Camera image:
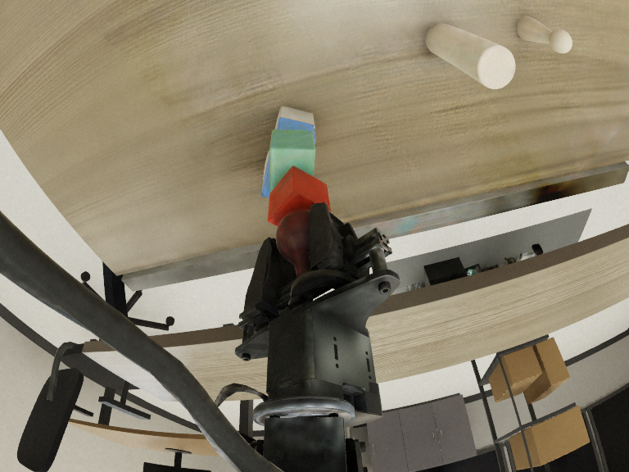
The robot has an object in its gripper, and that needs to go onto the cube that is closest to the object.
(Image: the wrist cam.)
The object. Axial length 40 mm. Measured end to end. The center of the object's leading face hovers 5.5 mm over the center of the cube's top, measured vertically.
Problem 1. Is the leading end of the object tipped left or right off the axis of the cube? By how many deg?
0°
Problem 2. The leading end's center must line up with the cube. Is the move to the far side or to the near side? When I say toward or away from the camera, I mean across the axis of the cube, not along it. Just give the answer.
Near side
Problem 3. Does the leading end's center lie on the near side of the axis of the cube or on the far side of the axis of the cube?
Far side
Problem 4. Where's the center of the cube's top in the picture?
[298, 217]
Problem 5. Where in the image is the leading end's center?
[303, 226]
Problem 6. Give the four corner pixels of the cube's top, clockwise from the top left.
[291, 190], [331, 211], [304, 240], [266, 222]
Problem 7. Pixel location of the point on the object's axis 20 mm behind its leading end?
[303, 251]
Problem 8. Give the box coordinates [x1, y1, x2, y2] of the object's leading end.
[279, 208, 326, 243]
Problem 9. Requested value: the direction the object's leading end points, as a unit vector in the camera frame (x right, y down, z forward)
[-0.05, -0.70, 0.71]
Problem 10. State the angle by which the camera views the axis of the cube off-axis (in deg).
41°
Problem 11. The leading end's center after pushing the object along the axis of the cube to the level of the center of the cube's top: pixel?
[302, 220]
